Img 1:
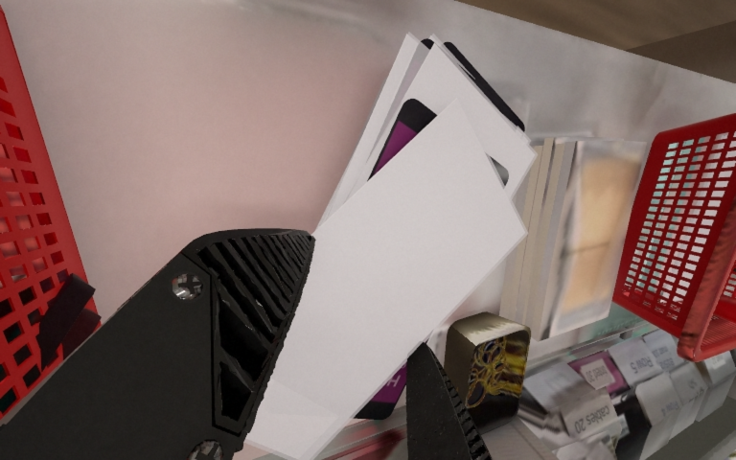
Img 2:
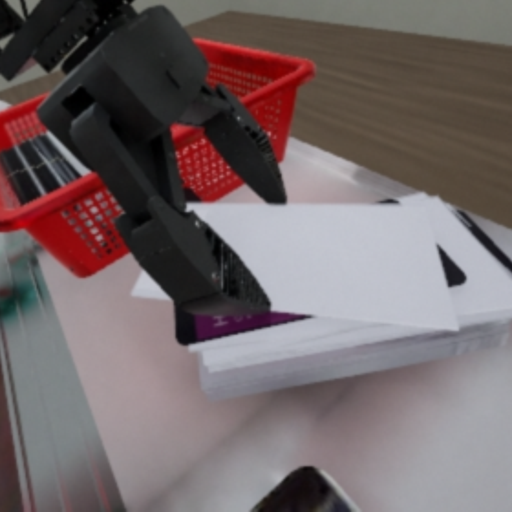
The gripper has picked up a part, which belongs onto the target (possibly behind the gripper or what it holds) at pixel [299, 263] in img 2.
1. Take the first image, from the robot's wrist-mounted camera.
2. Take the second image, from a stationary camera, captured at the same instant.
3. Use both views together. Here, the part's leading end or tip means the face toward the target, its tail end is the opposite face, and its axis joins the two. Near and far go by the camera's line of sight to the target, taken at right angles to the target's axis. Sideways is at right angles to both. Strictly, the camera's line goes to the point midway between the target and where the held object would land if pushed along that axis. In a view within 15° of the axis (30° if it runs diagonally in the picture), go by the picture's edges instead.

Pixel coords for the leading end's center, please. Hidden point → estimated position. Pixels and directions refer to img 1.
(374, 296)
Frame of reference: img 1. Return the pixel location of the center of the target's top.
(396, 282)
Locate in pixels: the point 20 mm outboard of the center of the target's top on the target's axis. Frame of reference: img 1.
(417, 302)
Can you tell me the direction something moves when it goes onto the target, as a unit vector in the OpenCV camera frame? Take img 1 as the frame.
[-0.34, -0.22, 0.91]
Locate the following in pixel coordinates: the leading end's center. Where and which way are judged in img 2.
(279, 250)
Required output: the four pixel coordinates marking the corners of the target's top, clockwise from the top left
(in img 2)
(170, 249), (395, 197), (472, 281), (175, 347)
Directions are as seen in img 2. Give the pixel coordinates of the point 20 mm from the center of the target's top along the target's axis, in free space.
(296, 239)
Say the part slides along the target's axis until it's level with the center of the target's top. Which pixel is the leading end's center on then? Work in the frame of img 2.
(279, 254)
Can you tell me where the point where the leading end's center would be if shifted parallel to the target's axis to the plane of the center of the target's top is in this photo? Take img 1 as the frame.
(372, 293)
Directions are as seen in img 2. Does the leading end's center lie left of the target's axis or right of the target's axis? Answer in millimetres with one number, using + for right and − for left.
-11.2
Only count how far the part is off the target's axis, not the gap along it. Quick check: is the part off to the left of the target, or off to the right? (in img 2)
It's off to the left.
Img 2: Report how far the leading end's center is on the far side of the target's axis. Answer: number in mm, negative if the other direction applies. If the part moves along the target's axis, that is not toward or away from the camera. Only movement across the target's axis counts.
8.4
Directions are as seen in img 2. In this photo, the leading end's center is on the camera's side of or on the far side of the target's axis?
far side
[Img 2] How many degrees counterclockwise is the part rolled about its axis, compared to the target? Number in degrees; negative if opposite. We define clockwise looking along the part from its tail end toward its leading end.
-22
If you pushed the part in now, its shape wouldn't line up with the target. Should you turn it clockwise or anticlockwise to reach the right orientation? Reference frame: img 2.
Turn it anticlockwise.
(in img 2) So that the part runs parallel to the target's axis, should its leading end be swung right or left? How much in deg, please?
left, 1°
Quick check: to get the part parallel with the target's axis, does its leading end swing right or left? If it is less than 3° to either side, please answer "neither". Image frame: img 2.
neither
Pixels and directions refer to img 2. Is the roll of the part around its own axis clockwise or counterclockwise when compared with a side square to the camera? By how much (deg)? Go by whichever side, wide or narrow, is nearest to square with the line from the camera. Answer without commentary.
clockwise, 13°
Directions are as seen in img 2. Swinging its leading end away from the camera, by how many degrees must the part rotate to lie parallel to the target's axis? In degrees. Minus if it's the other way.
-1
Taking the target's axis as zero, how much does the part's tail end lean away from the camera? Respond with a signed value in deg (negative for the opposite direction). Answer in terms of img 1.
1
